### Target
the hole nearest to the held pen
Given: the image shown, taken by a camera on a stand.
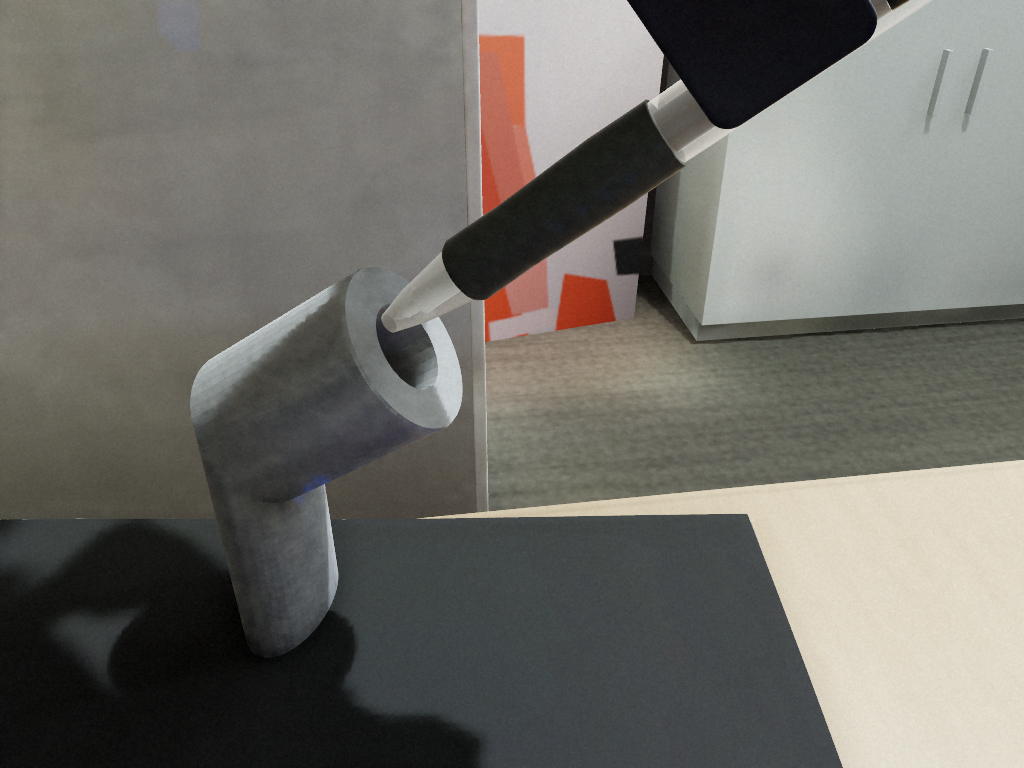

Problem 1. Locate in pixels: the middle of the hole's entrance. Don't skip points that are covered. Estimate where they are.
(408, 346)

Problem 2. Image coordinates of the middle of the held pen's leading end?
(389, 323)

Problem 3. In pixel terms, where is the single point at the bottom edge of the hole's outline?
(431, 387)

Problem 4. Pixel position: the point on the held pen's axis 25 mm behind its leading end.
(501, 245)

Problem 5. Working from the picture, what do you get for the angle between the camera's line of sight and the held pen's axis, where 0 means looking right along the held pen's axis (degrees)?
58

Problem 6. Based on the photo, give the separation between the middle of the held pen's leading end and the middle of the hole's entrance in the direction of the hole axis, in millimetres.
1.9

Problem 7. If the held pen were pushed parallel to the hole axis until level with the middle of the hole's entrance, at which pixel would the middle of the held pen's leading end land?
(380, 328)

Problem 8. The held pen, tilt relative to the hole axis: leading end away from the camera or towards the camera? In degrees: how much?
1° away

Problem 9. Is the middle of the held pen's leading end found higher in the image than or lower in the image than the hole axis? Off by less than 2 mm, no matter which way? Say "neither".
Higher

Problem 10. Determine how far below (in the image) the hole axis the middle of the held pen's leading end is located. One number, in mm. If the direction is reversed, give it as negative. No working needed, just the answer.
-5.1

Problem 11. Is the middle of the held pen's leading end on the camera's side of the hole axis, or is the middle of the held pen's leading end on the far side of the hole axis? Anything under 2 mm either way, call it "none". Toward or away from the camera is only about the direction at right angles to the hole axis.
Camera's side

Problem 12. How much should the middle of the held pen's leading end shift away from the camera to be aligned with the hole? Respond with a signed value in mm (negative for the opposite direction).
+5.0

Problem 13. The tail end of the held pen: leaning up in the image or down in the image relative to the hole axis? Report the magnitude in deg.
5° up

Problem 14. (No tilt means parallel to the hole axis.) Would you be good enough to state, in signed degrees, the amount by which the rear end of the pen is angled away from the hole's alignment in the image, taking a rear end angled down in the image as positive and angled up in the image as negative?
-5°
